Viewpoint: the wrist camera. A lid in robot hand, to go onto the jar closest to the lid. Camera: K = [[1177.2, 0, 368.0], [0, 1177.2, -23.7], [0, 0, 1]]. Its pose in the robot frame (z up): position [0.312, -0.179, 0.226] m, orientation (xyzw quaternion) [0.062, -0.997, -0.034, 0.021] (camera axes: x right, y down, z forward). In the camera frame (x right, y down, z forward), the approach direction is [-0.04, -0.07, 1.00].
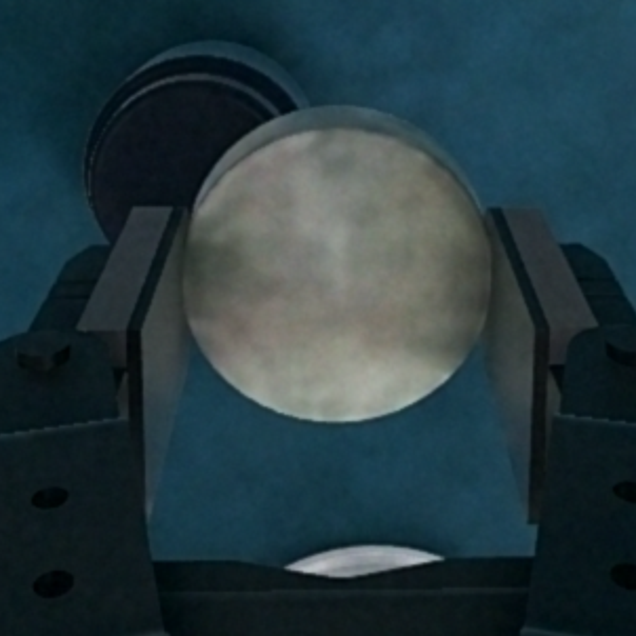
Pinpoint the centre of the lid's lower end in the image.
(337, 246)
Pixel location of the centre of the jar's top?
(193, 186)
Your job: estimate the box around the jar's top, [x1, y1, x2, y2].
[88, 83, 297, 288]
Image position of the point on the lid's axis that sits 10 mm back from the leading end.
(337, 279)
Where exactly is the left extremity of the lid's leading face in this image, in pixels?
(188, 247)
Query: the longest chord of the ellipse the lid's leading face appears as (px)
297 px
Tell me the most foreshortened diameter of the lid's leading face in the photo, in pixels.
278 px
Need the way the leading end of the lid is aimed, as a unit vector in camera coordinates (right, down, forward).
[-0.03, -0.18, 0.98]
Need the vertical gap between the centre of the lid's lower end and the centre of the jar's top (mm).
35 mm
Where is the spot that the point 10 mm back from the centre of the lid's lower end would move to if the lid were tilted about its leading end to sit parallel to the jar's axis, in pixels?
(338, 270)
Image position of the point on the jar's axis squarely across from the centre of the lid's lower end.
(164, 250)
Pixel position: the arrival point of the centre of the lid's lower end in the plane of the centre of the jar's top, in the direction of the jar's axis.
(335, 183)
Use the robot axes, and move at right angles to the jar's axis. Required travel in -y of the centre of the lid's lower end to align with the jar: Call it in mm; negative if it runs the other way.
-3
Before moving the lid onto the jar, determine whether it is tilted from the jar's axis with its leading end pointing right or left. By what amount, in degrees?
Right, 0.6°
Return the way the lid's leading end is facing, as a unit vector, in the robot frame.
[0.00, -0.11, -0.99]
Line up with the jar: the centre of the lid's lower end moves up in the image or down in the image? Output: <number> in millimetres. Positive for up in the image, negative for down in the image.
0
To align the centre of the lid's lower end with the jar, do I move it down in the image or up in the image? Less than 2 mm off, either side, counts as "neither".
neither
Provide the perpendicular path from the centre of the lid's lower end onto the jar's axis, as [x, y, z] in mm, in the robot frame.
[23.0, 3.1, 0.0]
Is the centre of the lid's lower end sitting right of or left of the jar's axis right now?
Right
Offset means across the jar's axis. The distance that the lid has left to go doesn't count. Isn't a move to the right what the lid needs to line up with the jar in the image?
No
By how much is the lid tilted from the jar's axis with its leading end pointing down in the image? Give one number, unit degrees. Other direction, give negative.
-6.5
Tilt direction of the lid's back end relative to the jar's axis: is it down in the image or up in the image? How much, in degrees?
Down, 6.5°
